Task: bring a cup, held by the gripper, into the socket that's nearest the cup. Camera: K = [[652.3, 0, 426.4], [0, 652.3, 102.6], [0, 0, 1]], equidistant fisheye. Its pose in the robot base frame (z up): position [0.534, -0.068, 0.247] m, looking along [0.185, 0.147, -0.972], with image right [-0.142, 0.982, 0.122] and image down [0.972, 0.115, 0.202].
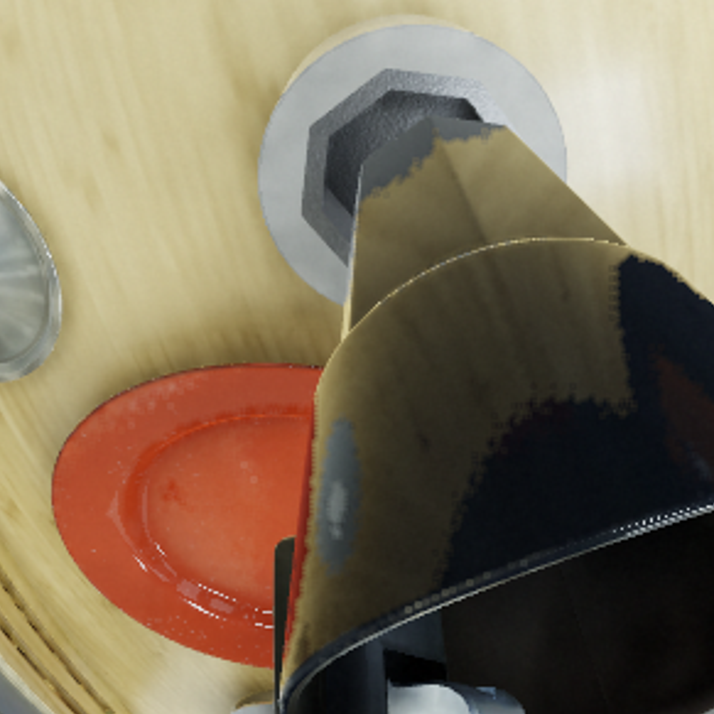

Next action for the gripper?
Tilt the cup's back end 5.5 deg nearer to the camera, pivoting on its leading end. Shift the cup 6.7 mm to the left and 3.8 mm further from the camera. Then guide it straight in.
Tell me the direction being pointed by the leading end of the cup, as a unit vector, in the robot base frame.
[-0.10, -0.02, -0.99]
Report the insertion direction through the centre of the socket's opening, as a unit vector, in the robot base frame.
[0.00, 0.00, -1.00]
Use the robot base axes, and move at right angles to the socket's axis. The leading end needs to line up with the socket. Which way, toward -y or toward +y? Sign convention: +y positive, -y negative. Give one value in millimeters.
-4.1
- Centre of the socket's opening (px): (416, 183)
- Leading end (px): (449, 206)
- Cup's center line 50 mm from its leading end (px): (487, 314)
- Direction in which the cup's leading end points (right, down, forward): [-0.12, -0.30, 0.95]
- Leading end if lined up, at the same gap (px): (431, 227)
